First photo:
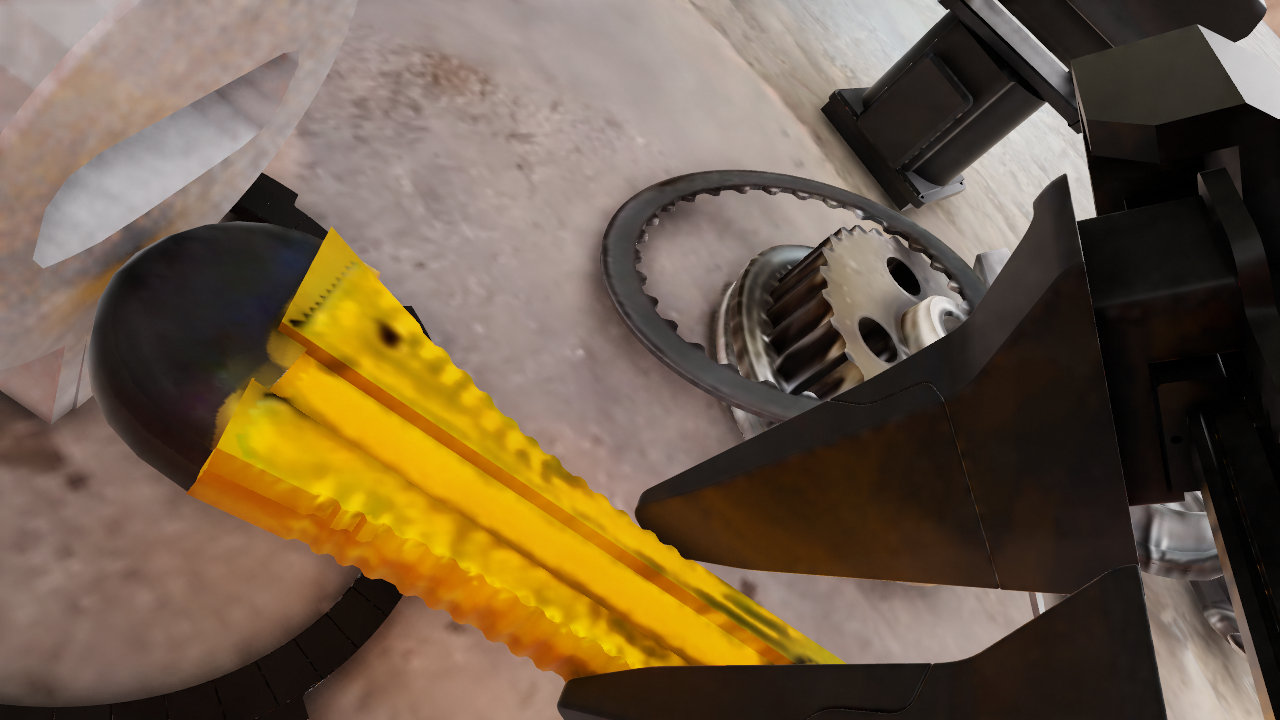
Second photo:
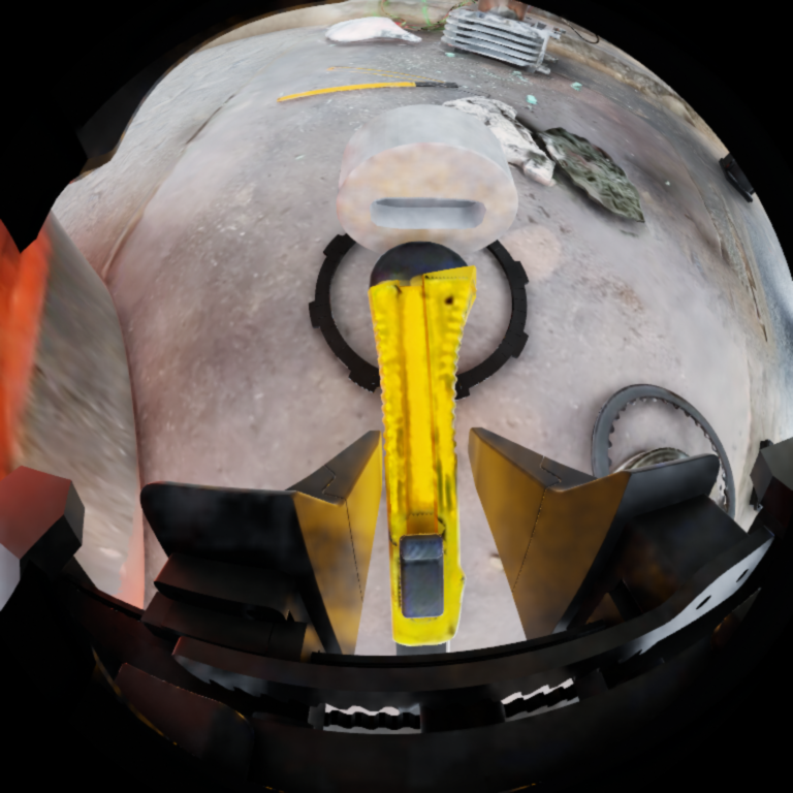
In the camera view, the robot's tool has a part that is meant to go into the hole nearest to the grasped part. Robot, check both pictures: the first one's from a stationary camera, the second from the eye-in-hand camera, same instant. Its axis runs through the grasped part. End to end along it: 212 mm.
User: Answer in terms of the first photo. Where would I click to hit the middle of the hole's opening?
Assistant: (181, 152)

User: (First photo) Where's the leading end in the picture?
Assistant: (132, 266)

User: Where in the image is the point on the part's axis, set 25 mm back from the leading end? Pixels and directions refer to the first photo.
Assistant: (295, 373)

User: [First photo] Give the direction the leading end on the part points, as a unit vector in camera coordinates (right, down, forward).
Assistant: [-0.81, -0.57, -0.15]

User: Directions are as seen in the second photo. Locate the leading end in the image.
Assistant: (418, 246)

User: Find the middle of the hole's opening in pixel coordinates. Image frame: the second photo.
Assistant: (428, 214)

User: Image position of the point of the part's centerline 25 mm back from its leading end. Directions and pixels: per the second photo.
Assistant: (422, 294)

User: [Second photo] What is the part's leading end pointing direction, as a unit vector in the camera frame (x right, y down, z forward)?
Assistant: [-0.03, -0.97, 0.23]

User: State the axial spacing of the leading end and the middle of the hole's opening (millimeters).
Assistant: 0.5

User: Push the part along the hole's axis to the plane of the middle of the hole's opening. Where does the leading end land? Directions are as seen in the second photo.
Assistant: (418, 245)

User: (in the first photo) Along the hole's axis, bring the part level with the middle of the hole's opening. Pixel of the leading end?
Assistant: (129, 264)

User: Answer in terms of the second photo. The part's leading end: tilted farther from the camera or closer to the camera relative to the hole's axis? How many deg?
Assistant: 4° farther

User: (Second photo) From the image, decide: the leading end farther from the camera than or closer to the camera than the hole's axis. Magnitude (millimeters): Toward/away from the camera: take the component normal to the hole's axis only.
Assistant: 20.5 mm farther

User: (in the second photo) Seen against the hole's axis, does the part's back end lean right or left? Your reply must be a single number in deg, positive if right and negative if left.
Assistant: 1

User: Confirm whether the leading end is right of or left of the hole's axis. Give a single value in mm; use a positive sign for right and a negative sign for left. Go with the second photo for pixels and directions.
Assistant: -4.5

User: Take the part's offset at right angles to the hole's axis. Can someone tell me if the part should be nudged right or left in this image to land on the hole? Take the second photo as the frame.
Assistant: It should be nudged right.

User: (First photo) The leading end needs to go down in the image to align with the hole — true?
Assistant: No

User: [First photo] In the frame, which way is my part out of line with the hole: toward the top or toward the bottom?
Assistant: bottom
